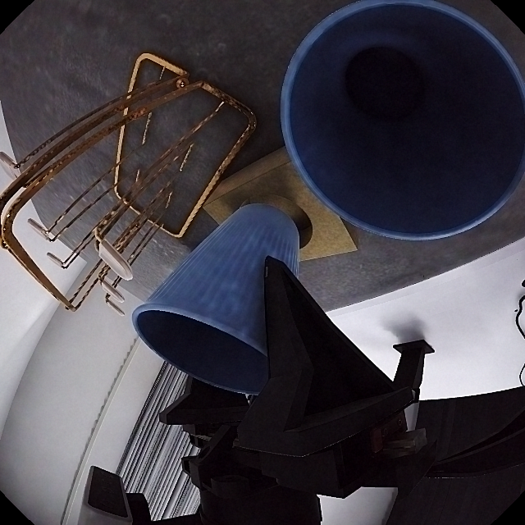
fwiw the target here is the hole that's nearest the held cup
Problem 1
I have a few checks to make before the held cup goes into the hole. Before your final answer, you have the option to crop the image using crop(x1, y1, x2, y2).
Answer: crop(120, 90, 430, 400)
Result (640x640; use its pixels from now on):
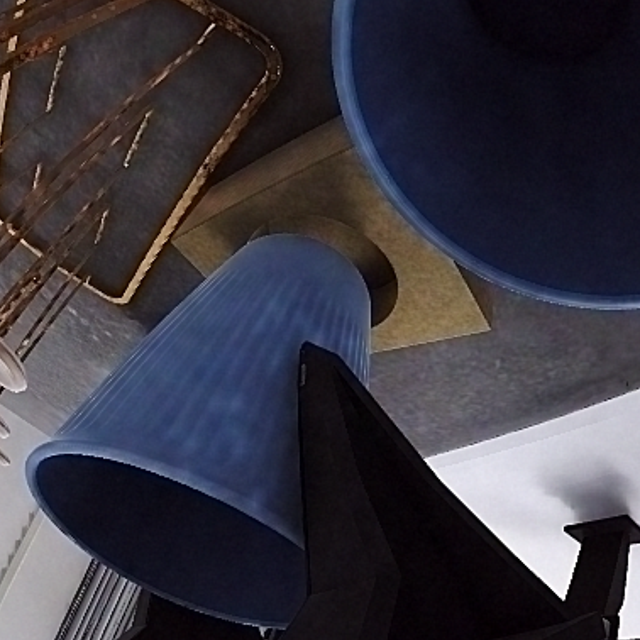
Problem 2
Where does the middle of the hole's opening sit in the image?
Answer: (319, 279)
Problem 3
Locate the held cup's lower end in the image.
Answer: (296, 299)
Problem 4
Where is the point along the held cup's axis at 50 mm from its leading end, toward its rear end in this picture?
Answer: (252, 393)
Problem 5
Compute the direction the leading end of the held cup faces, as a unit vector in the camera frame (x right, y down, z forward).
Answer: [0.27, -0.65, 0.71]
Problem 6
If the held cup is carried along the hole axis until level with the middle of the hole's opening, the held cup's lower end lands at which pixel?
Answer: (311, 267)
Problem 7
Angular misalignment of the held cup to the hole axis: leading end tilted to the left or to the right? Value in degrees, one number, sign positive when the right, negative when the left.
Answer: 0
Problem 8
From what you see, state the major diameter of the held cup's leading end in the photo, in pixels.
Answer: 150 px
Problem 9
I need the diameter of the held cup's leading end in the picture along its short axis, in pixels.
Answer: 117 px
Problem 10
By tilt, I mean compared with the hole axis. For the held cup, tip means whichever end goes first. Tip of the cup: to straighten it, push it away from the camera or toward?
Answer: Toward
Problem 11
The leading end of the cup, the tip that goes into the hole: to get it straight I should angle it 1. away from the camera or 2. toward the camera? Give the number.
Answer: 2
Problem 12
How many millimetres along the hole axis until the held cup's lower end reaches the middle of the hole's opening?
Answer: 18 mm
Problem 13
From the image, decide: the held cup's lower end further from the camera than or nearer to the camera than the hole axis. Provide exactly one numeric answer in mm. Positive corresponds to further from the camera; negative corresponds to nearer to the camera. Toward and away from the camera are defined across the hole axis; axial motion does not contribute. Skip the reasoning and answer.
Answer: -4
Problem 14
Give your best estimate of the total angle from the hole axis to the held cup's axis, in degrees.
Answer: 12°
